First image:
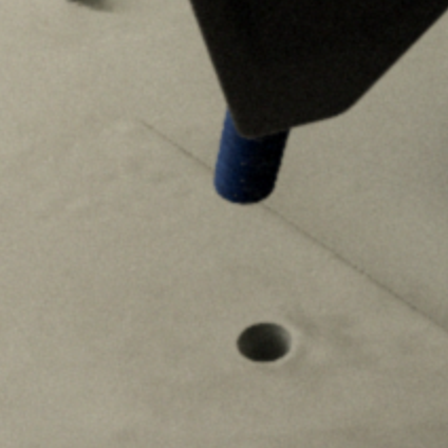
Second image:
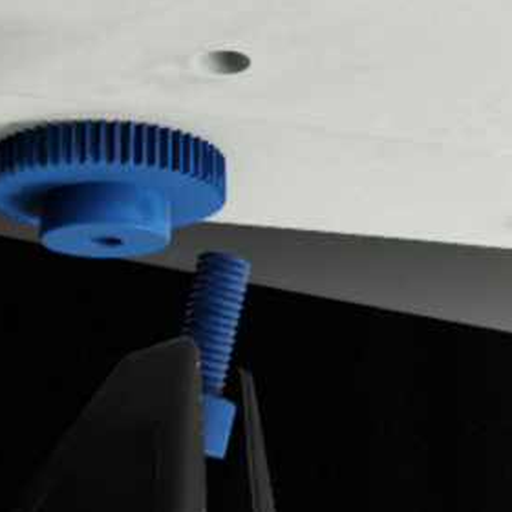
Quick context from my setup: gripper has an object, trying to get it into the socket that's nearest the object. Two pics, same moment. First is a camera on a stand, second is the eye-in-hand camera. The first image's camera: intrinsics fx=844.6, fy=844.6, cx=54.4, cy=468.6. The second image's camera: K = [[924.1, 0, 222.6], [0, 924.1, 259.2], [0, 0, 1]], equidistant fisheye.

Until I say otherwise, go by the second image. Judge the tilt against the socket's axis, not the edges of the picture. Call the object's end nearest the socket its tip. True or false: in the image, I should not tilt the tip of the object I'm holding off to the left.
False
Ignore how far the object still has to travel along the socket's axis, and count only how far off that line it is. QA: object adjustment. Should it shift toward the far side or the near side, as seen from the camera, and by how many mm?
Far side, 5 mm
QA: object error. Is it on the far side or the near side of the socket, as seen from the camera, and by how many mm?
Near side, 5 mm
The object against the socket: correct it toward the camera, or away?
away
